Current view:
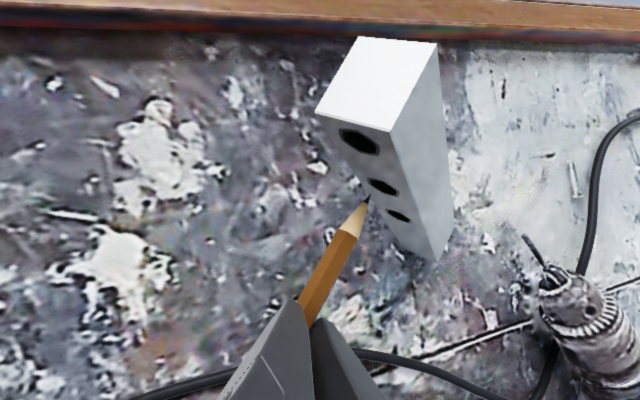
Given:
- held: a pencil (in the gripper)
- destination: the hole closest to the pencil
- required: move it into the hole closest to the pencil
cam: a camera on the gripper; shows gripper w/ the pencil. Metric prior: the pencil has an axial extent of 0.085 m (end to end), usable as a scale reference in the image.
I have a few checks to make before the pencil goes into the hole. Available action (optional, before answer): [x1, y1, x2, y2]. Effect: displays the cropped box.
[270, 130, 430, 290]
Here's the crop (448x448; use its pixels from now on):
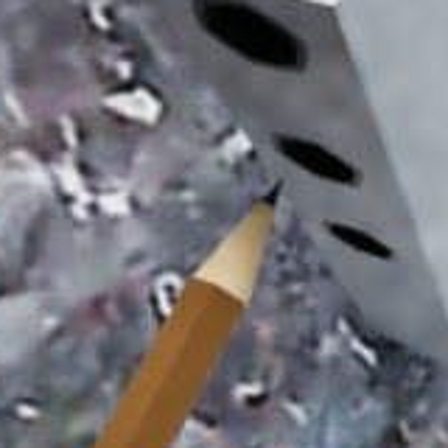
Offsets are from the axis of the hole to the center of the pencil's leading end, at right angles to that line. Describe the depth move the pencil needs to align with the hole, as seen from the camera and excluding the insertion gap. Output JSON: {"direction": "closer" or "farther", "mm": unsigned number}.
{"direction": "farther", "mm": 9.5}
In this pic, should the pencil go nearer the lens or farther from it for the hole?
Farther
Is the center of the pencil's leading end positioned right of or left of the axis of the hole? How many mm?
Left, 2.5 mm
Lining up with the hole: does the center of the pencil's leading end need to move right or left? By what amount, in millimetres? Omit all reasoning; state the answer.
Right, 2.5 mm
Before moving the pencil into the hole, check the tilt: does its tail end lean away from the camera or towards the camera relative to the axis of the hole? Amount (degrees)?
Towards, 5.2 degrees
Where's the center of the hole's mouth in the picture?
(316, 160)
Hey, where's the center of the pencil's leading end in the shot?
(283, 176)
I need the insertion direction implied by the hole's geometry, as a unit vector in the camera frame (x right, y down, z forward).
[0.48, -0.86, 0.17]
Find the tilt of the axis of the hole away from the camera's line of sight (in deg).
73.2 degrees
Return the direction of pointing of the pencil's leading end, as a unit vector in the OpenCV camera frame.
[0.50, -0.83, 0.25]
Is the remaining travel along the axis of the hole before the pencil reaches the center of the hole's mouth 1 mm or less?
No
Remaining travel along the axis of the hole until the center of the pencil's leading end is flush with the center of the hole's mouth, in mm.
6.1 mm
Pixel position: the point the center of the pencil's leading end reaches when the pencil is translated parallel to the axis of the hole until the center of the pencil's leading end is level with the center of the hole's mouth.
(308, 128)
